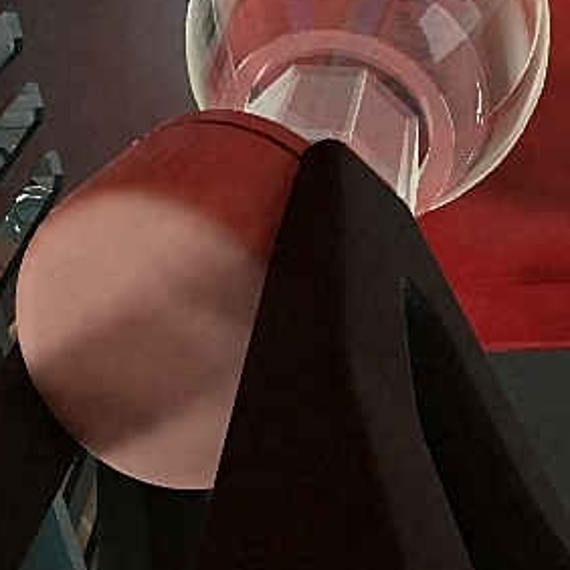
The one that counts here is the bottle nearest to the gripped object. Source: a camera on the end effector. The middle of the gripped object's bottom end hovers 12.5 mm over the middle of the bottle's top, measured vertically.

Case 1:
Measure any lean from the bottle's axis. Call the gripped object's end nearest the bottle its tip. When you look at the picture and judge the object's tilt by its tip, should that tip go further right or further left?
The tip should go further left.
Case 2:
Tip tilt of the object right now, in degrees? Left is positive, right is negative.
-9°
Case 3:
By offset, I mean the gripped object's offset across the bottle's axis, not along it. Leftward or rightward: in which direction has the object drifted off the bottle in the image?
Leftward
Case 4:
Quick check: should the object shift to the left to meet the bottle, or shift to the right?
It should shift to the right.
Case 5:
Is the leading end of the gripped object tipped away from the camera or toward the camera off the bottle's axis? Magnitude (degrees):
away, 7 degrees
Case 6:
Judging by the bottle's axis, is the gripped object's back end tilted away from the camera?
no
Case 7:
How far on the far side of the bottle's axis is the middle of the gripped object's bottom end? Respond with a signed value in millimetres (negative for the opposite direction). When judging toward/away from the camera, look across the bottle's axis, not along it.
-1.7
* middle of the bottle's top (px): (311, 215)
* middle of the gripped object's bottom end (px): (232, 245)
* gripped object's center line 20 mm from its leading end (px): (153, 342)
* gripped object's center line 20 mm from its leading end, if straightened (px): (179, 378)
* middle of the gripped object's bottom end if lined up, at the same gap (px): (292, 281)
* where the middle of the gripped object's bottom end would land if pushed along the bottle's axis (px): (257, 183)
